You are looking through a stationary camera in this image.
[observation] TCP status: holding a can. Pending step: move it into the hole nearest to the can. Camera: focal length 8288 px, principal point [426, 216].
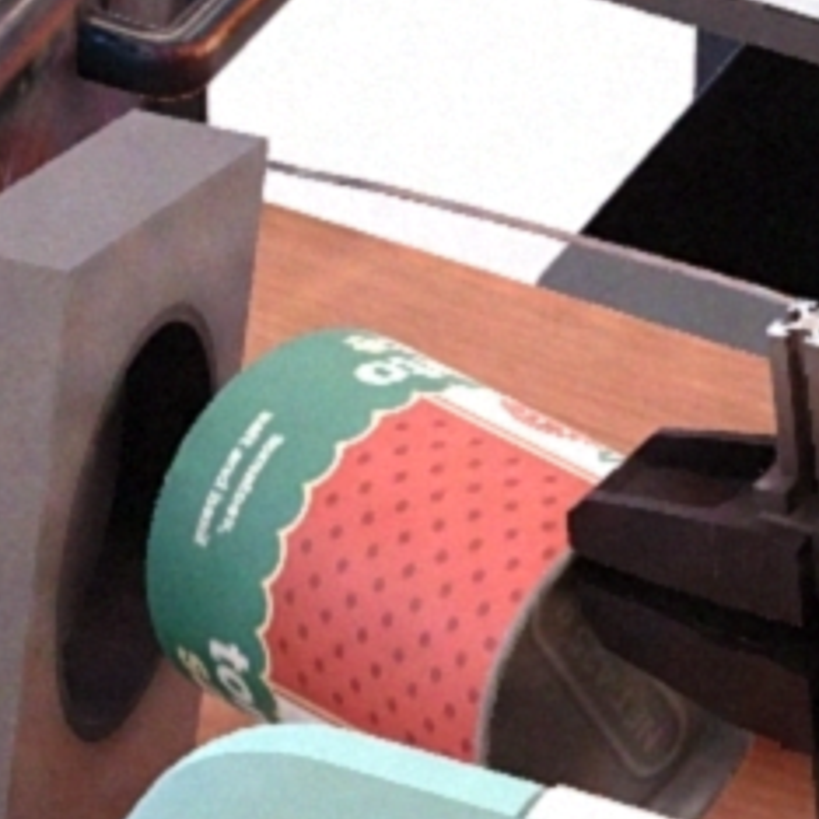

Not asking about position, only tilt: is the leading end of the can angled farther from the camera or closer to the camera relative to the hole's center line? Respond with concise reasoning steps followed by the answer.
If it were straight, the can would be seen about 74° from end-on
It's seen about 48° from end-on
Its back end leans 74 - 48 = 26° closer to the camera, so its leading end points farther from the camera
So: farther
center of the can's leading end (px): [293, 513]
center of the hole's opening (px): [138, 522]
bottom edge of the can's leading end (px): [223, 696]
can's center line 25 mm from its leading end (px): [395, 566]
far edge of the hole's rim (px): [196, 534]
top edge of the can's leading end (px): [364, 328]
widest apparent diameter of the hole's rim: 413 px
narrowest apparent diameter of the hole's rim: 122 px
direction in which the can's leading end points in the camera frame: [-0.67, -0.32, 0.67]
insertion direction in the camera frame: [-0.94, -0.20, 0.27]
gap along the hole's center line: 26.1 mm
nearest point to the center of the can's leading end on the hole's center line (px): [286, 555]
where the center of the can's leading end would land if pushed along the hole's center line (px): [145, 479]
